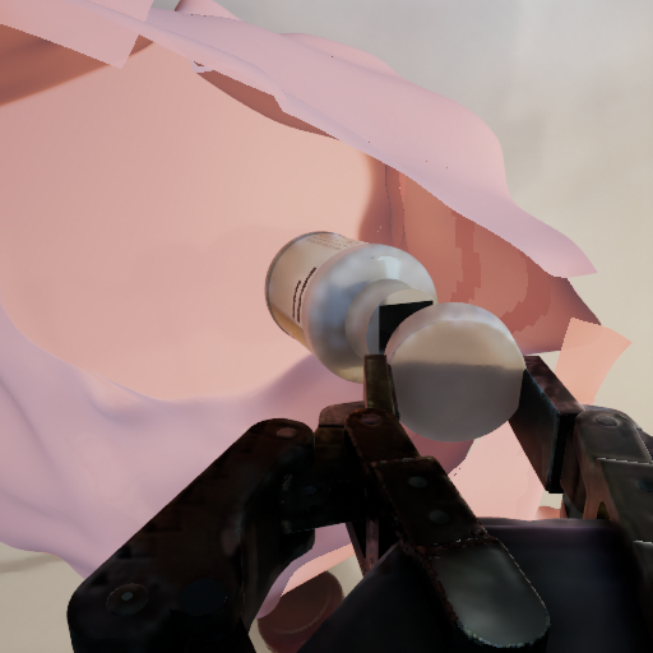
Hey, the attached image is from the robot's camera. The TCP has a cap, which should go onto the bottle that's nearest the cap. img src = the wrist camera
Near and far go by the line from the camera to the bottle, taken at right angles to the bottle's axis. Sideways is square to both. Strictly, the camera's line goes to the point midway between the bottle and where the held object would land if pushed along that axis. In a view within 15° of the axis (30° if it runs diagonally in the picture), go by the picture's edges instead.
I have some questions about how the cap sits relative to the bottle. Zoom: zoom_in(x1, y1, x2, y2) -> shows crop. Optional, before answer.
zoom_in(240, 190, 550, 500)
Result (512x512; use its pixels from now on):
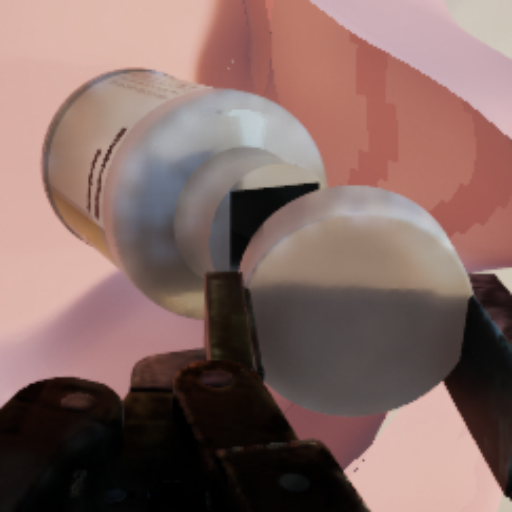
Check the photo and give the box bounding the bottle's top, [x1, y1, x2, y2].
[210, 163, 337, 304]
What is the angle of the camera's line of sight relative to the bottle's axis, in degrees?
33 degrees
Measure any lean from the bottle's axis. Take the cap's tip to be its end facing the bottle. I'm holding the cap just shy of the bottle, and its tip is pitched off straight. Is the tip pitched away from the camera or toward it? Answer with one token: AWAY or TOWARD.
AWAY
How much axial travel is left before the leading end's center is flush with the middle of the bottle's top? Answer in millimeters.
33 mm
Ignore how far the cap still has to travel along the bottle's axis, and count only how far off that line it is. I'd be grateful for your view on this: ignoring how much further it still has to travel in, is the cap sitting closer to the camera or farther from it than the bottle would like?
closer
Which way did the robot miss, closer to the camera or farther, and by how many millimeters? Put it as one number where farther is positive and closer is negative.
-3 mm
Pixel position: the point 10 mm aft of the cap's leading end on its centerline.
(353, 313)
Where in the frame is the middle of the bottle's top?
(275, 234)
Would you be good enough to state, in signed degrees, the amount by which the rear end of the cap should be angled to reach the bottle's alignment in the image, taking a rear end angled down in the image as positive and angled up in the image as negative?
-20°
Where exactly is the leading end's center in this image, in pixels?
(346, 287)
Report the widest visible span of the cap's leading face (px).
222 px
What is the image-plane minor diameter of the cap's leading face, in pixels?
193 px
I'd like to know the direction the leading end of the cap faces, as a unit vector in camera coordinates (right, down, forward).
[0.08, -0.39, 0.92]
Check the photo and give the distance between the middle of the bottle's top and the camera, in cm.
20.1 cm
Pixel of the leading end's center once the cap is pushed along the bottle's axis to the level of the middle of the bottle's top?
(259, 241)
